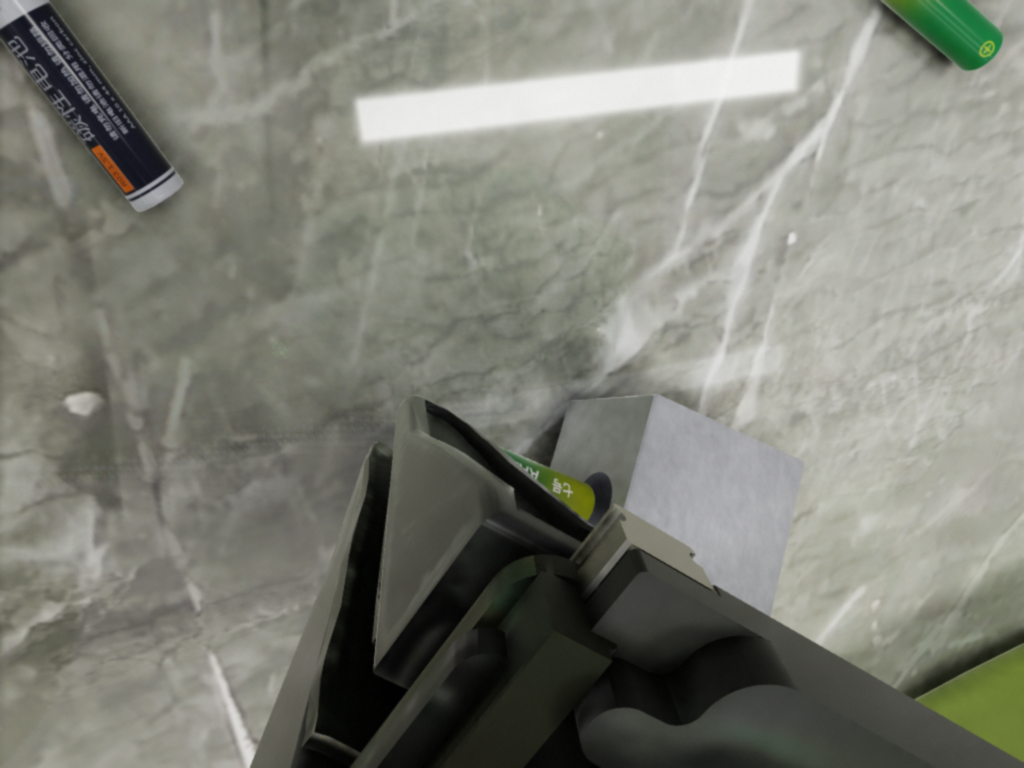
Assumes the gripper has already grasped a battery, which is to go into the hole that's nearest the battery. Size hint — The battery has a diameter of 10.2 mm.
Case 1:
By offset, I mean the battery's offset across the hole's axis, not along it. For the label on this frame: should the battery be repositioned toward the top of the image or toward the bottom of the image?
Top
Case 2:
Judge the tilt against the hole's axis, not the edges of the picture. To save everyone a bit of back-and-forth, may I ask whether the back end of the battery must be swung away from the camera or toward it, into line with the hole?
Away
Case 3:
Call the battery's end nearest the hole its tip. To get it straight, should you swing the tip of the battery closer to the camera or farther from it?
closer
